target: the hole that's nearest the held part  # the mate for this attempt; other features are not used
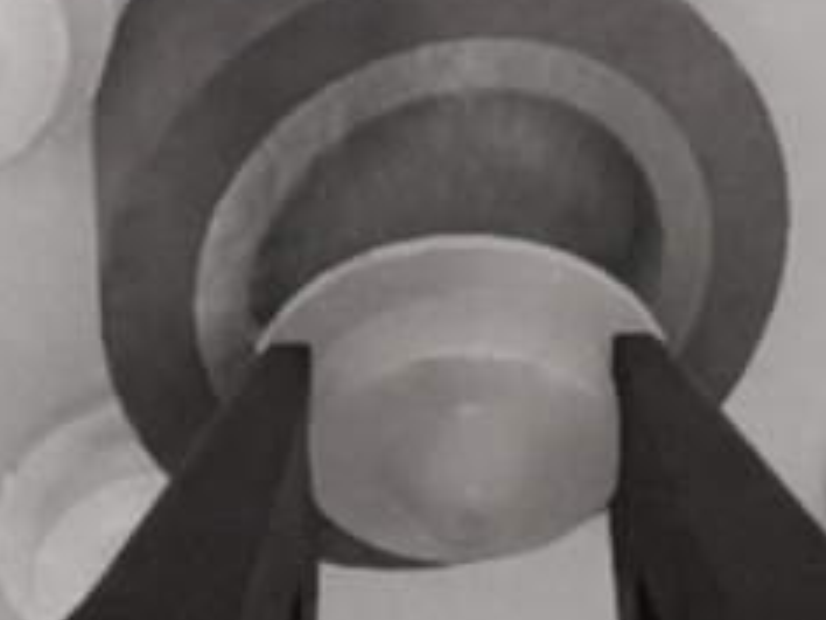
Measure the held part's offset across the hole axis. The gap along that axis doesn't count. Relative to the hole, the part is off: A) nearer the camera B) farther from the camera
B
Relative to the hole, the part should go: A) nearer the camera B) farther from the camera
A
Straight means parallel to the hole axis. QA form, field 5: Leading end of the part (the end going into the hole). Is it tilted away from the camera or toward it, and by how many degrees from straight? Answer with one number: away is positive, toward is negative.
-10°
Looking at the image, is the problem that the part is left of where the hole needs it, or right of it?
It's left of it.
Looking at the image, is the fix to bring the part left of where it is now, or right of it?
The fix is to bring it right.
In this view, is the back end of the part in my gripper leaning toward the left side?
Yes
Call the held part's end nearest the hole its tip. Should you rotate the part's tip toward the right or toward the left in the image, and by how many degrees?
Toward the left, 15°
